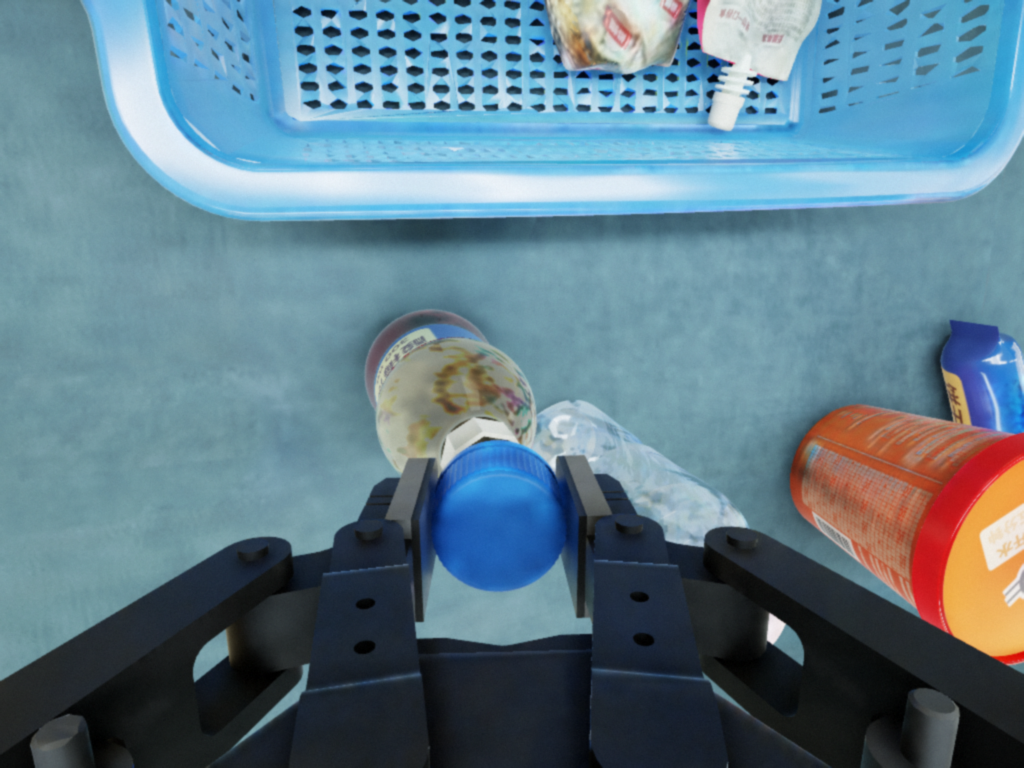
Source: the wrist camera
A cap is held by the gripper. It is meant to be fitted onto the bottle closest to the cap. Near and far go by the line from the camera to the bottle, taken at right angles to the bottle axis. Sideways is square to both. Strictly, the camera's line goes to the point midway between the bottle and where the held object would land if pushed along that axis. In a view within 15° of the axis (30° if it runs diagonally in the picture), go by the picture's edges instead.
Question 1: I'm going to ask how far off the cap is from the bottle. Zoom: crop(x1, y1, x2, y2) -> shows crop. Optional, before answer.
crop(380, 360, 640, 620)
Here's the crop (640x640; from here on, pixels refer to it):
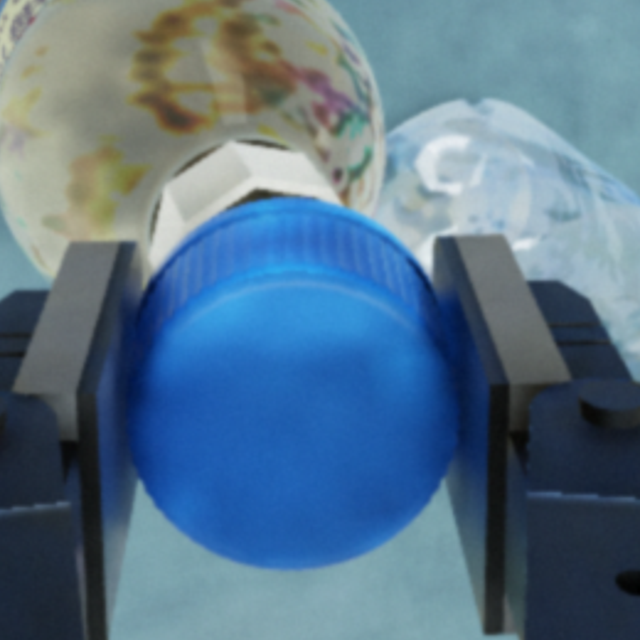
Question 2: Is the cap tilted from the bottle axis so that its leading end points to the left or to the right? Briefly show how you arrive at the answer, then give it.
Leading end at [289, 343]
10 mm back along its center line: [291, 388]
If it were straight, that would be at [313, 386]
The difference has a component of 19.4 px to the left
At about 10.86 px/mm, that's 19.4 / 10.86 = 1.8 mm
Its tail end leans asin(1.8 / 10) = 10° that way, so its leading end points to the right
=> right
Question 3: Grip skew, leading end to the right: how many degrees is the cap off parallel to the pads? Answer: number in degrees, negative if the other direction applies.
-1
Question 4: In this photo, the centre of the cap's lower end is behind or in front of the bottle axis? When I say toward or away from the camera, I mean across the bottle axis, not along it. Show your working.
Leading end at [289, 343], bottle at [270, 275]
Gap along the axis ≈ 30.7 mm
Pushed straight on, it lands at [229, 239]
Its miss has a component of 51.2 px toward the viewer
Scale that way ≈ 7.78 px/mm
Offset = 51.2 / 7.78 = 6.6 mm
=> in front
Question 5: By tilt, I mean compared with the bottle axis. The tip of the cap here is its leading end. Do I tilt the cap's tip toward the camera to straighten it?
Yes.
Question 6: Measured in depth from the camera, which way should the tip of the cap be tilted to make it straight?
Toward the camera
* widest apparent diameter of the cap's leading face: 310 px
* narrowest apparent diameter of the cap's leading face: 286 px
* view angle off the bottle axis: 24 degrees
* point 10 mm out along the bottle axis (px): [289, 306]
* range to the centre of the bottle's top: 18.6 cm
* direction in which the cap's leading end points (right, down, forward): [-0.05, -0.23, 0.97]
